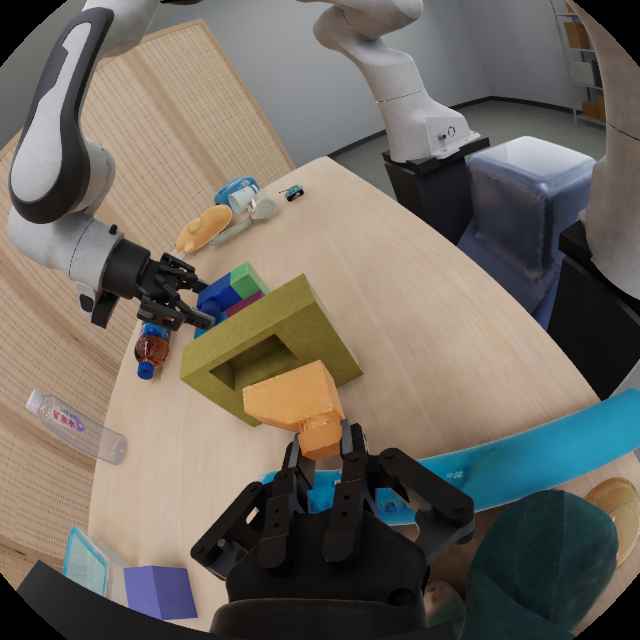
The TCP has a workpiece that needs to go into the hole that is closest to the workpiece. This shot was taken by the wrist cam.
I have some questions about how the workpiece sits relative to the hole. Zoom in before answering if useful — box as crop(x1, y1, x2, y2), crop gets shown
crop(140, 300, 410, 570)
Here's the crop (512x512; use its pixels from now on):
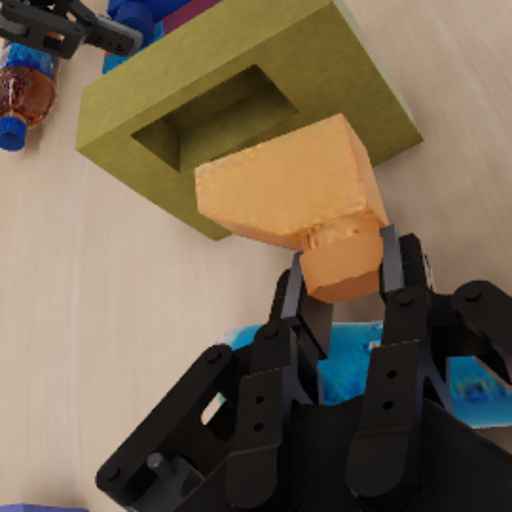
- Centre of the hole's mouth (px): [214, 124]
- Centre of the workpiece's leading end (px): [281, 158]
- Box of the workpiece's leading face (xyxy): [193, 111, 366, 196]
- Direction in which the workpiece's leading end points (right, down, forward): [-0.23, -0.72, 0.65]
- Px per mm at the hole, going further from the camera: 1.6
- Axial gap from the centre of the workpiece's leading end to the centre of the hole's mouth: 26.6 mm
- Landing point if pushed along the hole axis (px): [270, 109]
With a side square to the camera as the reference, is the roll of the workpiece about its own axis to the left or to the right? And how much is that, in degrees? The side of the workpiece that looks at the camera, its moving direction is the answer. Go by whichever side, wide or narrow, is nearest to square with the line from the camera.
18° left
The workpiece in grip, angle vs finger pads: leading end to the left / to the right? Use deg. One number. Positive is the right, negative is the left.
-3
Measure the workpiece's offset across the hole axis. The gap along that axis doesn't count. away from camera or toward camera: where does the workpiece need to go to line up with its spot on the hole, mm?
away from camera, 3.7 mm
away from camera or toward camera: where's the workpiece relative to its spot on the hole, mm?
toward camera, 3.7 mm
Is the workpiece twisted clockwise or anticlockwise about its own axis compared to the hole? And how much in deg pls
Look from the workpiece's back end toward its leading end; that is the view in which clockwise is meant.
6° clockwise
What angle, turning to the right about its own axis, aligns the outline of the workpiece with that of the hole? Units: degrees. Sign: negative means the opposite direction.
-6
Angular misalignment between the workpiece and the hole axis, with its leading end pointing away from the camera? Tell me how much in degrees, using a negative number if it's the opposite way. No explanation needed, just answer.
-8
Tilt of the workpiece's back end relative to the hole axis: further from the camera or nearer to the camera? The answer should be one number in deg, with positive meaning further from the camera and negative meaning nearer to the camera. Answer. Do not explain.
8
